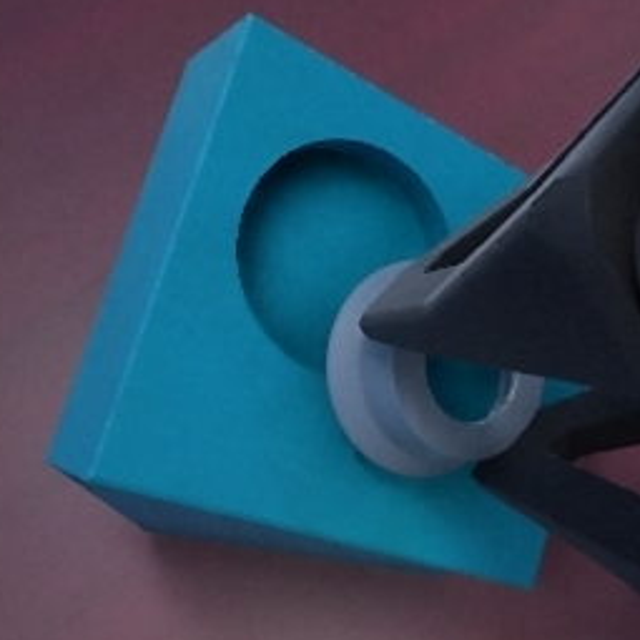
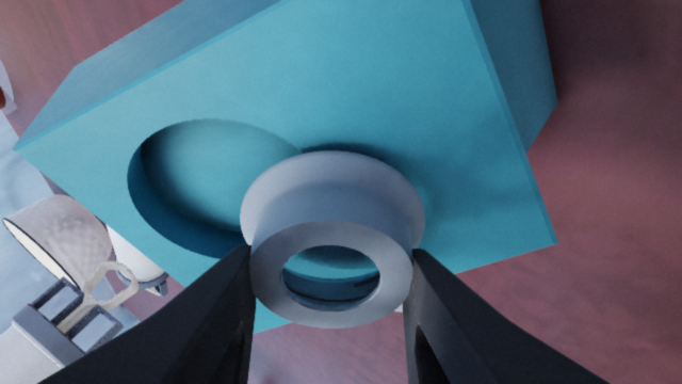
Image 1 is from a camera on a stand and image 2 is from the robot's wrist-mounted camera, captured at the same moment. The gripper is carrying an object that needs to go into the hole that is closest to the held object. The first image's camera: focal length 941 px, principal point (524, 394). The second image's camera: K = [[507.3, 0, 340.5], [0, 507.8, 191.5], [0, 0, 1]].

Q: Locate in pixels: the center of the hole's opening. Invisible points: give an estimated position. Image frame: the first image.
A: (353, 260)
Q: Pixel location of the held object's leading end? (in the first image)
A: (423, 368)
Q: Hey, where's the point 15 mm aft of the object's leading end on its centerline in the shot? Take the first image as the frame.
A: (473, 366)
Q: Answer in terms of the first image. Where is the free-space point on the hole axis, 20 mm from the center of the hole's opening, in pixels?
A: (412, 250)
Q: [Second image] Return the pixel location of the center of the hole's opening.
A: (228, 199)
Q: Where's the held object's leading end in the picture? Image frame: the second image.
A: (332, 223)
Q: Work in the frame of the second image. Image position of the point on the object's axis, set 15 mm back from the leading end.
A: (330, 280)
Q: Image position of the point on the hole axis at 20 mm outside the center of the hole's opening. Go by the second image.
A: (209, 277)
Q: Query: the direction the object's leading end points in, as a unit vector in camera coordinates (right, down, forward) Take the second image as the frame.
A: [0.01, -0.65, 0.76]
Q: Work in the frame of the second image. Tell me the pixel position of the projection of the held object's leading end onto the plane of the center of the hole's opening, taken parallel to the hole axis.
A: (333, 212)
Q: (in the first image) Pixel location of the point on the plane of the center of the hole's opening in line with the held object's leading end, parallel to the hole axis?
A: (414, 368)
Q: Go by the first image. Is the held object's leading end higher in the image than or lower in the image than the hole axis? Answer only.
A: lower
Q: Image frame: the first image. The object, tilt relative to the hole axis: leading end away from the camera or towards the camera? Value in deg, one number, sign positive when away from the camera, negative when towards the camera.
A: -2
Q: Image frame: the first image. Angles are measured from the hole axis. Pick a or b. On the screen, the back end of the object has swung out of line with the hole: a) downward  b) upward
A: b
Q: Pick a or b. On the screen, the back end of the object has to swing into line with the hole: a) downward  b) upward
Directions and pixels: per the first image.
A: a
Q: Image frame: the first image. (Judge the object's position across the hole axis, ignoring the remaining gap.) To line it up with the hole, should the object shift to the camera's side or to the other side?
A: the camera's side
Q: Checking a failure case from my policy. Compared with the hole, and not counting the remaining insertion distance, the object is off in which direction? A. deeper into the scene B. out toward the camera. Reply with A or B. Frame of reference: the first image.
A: A
